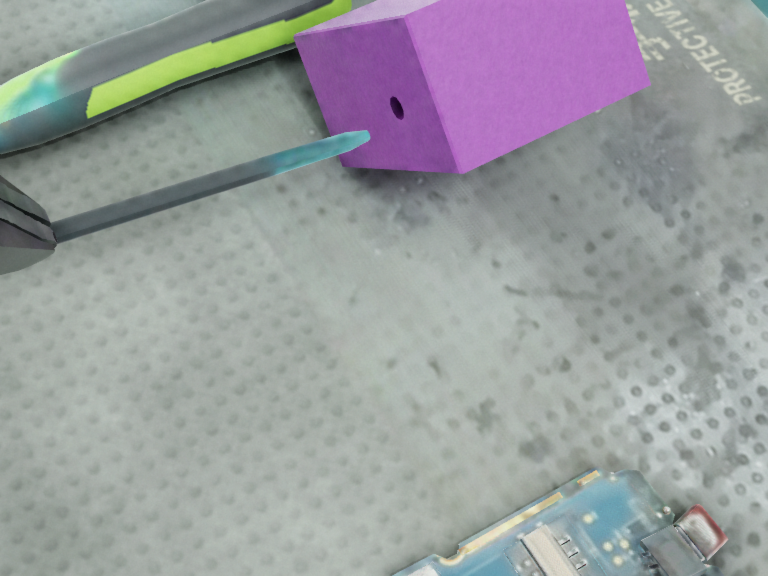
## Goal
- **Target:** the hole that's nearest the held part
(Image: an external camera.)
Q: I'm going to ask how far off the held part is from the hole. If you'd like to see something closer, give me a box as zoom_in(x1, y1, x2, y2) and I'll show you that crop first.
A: zoom_in(210, 0, 490, 280)
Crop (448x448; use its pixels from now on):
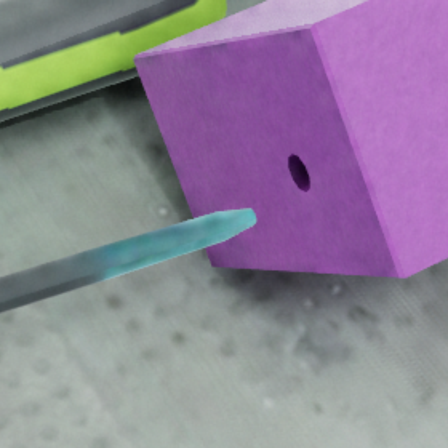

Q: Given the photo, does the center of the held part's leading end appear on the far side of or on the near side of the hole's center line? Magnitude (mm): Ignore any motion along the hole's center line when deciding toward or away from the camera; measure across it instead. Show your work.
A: Leading end at [252, 216], hole at [299, 173]
Gap along the axis ≈ 10.0 mm
Pushed straight in, it lands at [324, 184]
Its miss has a component of 18.5 px to the near side
Scale that way ≈ 3.36 px/mm
Offset = 18.5 / 3.36 = 5.5 mm
So: 5.5 mm to the near side

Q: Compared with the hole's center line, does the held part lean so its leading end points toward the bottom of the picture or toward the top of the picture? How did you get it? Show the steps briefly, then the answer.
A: Leading end at [252, 216]
20 mm back along its center line: [97, 264]
If it were straight, that would be at [102, 283]
The difference has a component of 19.2 px toward the top of the picture
At about 8.88 px/mm, that's 19.2 / 8.88 = 2.2 mm
Its rear end leans asin(2.2 / 20) = 6° that way, so its leading end points toward the bottom of the picture
So: down
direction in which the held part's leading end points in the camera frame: [0.87, -0.32, 0.38]
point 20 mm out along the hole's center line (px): [155, 236]
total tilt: 6°
